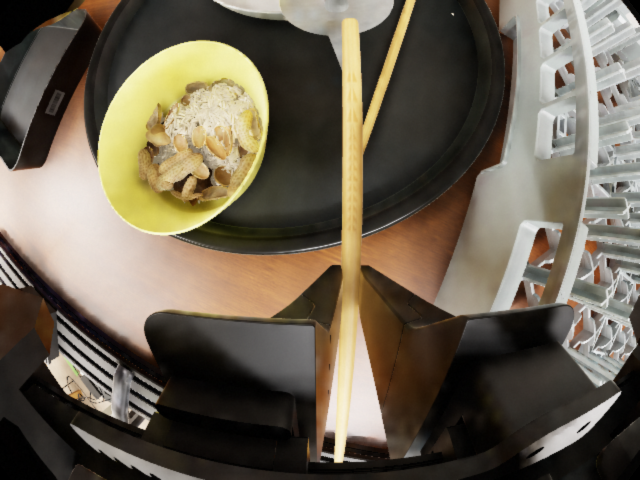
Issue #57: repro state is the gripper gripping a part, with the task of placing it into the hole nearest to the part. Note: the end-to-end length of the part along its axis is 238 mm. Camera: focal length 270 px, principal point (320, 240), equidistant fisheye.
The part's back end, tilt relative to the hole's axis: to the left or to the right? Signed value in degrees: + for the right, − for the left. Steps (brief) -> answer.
Leading end at (349, 21)
50 mm back along its center line: (352, 131)
If it were straight, that would be at (356, 128)
The difference has a component of 4.1 px to the left
At about 2.78 px/mm, that's 4.1 / 2.78 = 1.5 mm
Its back end leans asin(1.5 / 50) = 2° that way, so its leading end points to the right
Answer: -2

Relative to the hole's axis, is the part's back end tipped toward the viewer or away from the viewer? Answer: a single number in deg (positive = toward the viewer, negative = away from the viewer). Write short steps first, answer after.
Leading end at (349, 21)
50 mm back along its center line: (352, 131)
If it were straight, that would be at (356, 128)
The difference has a component of 3.8 px away from the viewer
At about 0.84 px/mm, that's 3.8 / 0.84 = 4.5 mm
Its back end leans asin(4.5 / 50) = 5° that way, so its leading end points toward the viewer
Answer: -5

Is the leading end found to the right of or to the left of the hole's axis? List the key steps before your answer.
Leading end at (349, 21), hole at (336, 5)
Gap along the axis ≈ 10.4 mm
Pushed straight in, it lands at (348, 4)
Its miss has a component of 11.9 px to the right
Scale that way ≈ 2.36 px/mm
Offset = 11.9 / 2.36 = 5.0 mm
Answer: right

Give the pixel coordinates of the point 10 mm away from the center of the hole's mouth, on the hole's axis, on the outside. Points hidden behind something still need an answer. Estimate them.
(337, 20)

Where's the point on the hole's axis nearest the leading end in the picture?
(337, 21)
